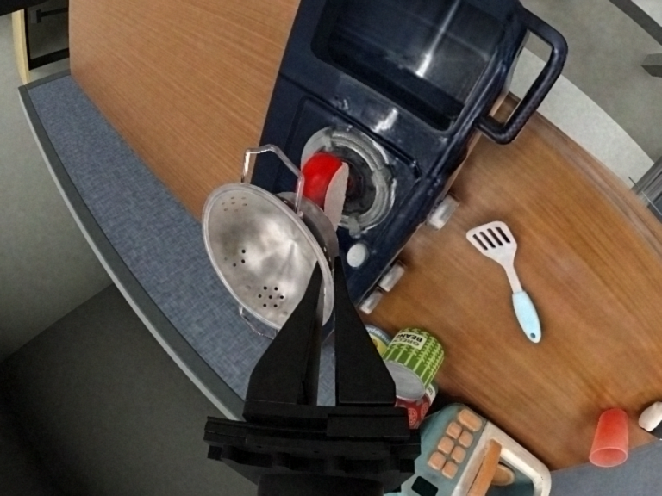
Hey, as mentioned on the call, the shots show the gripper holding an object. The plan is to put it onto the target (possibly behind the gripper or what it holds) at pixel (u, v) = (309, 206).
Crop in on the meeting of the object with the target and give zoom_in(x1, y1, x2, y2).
zoom_in(210, 190, 380, 360)
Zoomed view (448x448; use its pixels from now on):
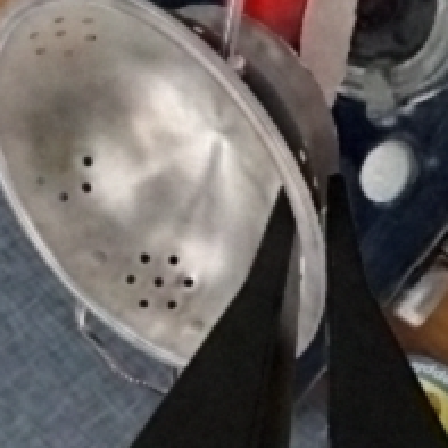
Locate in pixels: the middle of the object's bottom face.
[233, 121]
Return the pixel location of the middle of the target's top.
[262, 43]
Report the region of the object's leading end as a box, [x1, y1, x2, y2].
[140, 4, 341, 227]
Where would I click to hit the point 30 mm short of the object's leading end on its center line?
[152, 182]
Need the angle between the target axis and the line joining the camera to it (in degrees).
48°
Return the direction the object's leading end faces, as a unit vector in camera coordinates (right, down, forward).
[0.53, -0.47, 0.71]
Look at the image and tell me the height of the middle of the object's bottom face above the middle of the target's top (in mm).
22.8 mm
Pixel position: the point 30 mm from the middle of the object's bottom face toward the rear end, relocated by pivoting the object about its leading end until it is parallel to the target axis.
[146, 183]
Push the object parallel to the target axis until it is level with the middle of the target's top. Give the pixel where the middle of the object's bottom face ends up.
[290, 81]
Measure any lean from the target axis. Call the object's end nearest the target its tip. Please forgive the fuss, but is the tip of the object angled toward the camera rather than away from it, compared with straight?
No
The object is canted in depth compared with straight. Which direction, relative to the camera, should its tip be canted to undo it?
Toward the camera
